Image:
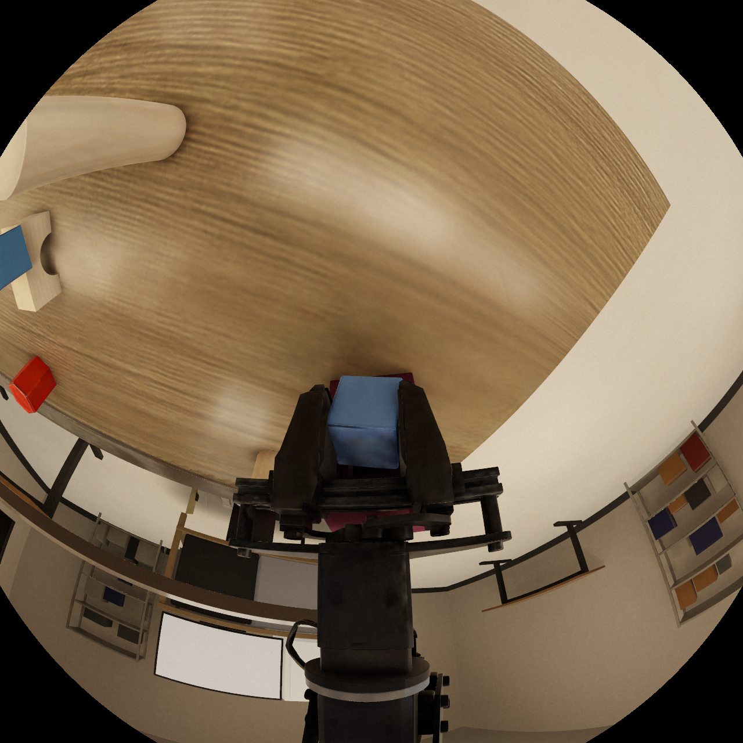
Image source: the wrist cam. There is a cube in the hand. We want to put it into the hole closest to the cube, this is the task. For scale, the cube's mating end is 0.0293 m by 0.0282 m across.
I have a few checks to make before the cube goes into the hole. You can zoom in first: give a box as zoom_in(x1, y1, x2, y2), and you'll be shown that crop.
zoom_in(300, 360, 420, 480)
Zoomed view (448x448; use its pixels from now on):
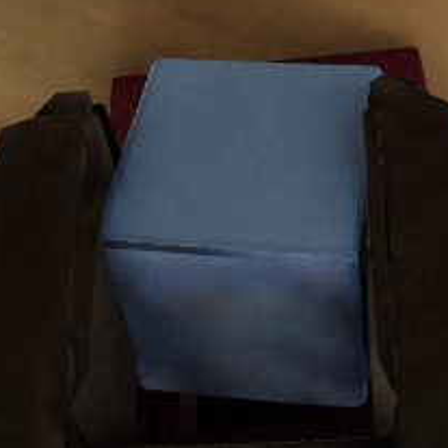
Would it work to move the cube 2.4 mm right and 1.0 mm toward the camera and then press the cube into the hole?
Not yet. Turn the cube 12° counterclockwise, as seen from its tail end. Then make that move, and guide it straight in.
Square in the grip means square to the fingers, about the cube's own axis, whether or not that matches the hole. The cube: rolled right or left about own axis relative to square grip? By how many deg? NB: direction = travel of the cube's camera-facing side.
10° left
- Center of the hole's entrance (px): (290, 327)
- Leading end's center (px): (268, 307)
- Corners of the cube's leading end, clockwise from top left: (186, 216), (387, 227), (366, 411), (138, 392)
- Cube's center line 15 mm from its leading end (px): (256, 233)
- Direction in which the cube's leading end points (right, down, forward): [0.10, 0.76, 0.64]
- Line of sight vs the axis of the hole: 36°
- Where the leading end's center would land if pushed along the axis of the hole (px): (271, 323)
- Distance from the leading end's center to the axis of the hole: 2.6 mm
